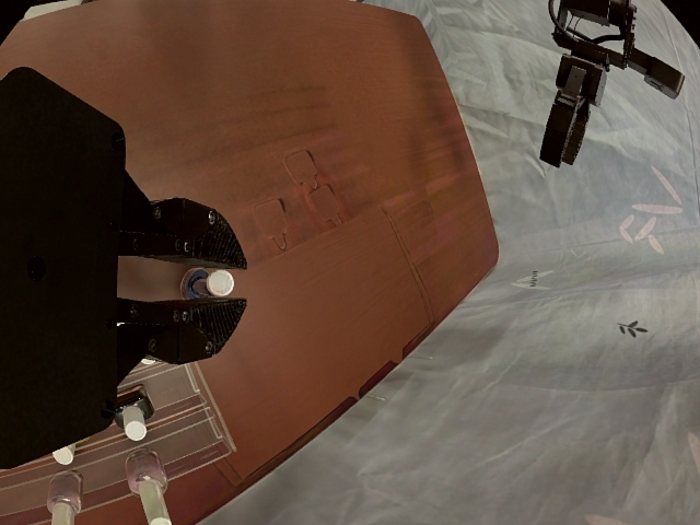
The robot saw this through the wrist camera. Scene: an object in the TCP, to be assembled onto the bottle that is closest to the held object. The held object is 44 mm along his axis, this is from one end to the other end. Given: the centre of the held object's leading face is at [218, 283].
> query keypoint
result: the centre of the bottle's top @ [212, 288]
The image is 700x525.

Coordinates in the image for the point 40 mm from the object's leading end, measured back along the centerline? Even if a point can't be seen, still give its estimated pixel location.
[220, 283]
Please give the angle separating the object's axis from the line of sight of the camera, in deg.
2 degrees
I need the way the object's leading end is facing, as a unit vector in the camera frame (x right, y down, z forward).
[-0.42, 0.06, 0.91]
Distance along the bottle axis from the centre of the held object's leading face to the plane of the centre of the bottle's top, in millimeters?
Unclear at this size: about 16 to 42 mm. A closer look would help.
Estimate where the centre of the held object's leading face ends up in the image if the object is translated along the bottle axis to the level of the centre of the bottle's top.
[209, 282]
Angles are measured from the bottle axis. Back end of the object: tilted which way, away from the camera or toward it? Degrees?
Toward the camera, 15°
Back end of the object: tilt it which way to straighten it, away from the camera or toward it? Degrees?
Away from the camera, 15°
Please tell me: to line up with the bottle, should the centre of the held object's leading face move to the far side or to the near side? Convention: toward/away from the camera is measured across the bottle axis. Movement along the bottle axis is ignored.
far side
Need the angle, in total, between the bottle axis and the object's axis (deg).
15 degrees
